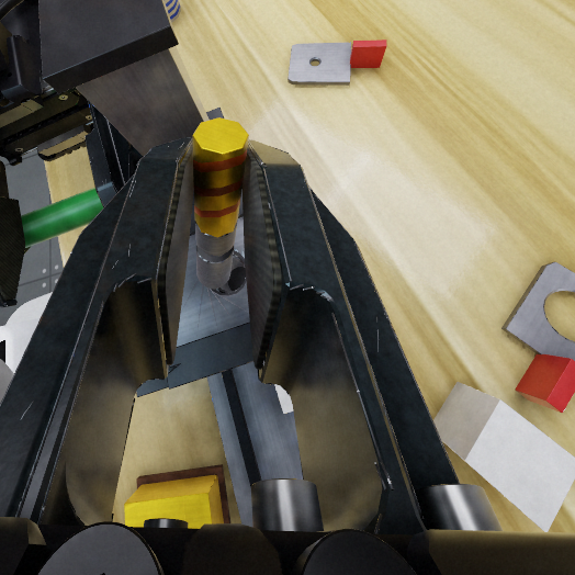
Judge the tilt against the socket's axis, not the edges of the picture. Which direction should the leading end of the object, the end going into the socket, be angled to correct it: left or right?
right
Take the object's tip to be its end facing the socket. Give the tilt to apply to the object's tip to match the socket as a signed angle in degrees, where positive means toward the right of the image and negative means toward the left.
+14°
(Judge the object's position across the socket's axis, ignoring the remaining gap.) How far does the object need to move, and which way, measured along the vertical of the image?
2.0 mm toward the top
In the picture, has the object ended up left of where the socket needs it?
Yes
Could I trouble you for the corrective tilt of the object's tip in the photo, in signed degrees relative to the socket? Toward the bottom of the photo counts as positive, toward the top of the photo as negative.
-20°
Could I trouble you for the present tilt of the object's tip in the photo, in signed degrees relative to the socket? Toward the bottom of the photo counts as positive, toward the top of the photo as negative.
+20°
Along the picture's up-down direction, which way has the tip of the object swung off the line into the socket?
Downward
